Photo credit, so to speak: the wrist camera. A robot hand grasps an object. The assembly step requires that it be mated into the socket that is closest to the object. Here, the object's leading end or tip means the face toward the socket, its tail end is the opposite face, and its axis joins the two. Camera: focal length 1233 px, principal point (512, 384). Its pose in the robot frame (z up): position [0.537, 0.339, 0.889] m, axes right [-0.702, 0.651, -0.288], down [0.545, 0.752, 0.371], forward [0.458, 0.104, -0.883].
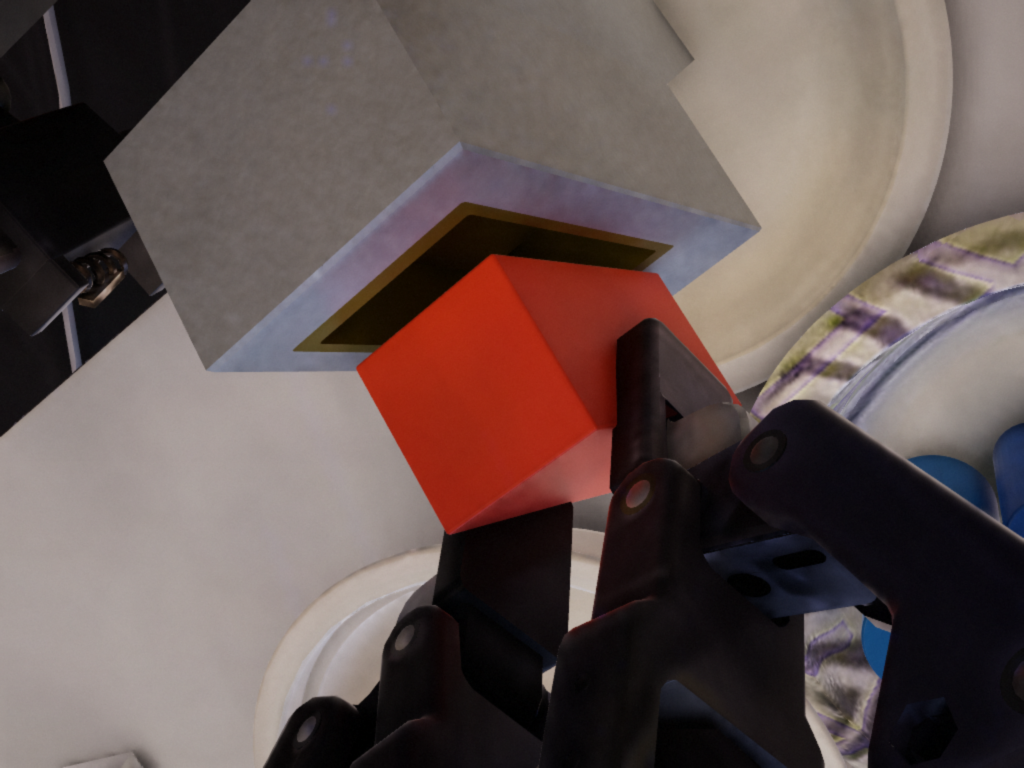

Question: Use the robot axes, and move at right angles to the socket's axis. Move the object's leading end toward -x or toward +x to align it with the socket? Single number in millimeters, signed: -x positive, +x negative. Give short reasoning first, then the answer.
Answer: Move to the right ≈ -0.4 mm, along [-0.90, 0.18, -0.41]
Move away from the viewer ≈ -7.4 mm, along [0.45, 0.37, -0.82]
x: -0.4 × -0.9 + -7.4 × 0.45 = -3.0 mm
Answer: 3.0
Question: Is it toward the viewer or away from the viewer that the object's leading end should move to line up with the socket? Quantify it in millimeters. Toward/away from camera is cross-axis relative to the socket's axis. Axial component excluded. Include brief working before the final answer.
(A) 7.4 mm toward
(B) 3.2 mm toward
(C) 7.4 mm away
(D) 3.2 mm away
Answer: Leading end at (520, 314), socket at (504, 292)
Gap along the axis ≈ 2.1 mm
Pushed straight in, it lands at (514, 304)
Its miss has a component of 14.9 px away from the viewer
Scale that way ≈ 2.01 px/mm
Offset = 14.9 / 2.01 = 7.4 mm
Answer: A
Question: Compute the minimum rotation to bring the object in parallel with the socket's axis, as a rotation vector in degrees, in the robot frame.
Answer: [2, 0, 0]
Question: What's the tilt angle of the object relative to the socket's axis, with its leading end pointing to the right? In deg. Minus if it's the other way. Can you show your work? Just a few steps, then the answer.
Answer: Leading end at (520, 314)
20 mm back along its center line: (581, 416)
If it were straight, that would be at (579, 417)
The difference has a component of 1.8 px to the right
At about 6.22 px/mm, that's 1.8 / 6.22 = 0.3 mm
Its tail end leans asin(0.3 / 20) = 1° that way, so its leading end points to the left
Answer: -1
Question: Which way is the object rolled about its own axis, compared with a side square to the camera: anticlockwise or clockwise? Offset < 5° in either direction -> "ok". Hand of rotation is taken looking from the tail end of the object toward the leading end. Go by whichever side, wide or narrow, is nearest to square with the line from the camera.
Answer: anticlockwise
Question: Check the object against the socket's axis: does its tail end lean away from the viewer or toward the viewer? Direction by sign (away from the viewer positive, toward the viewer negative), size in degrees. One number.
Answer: 1
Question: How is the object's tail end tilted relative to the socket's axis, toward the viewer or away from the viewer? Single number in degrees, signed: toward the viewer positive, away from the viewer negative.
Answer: -1
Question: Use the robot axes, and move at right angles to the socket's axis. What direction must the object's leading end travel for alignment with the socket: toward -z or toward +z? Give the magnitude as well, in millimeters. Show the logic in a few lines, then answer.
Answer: Move to the right ≈ -0.4 mm, along [-0.90, 0.18, -0.41]
Move away from the viewer ≈ -7.4 mm, along [0.45, 0.37, -0.82]
z: -0.4 × -0.41 + -7.4 × -0.82 = 6.2 mm
Answer: +z, 6.2 mm
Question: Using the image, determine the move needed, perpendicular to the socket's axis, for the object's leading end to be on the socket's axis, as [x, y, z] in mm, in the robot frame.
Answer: [-3.0, -2.8, 6.2]
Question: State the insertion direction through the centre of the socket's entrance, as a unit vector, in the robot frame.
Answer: [0.00, -0.91, -0.41]
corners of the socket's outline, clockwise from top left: (318, 343), (468, 214), (656, 250), (530, 348)
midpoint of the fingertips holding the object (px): (588, 415)
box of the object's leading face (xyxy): [353, 251, 657, 367]
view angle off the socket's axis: 71°
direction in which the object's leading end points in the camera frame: [-0.49, -0.84, 0.25]
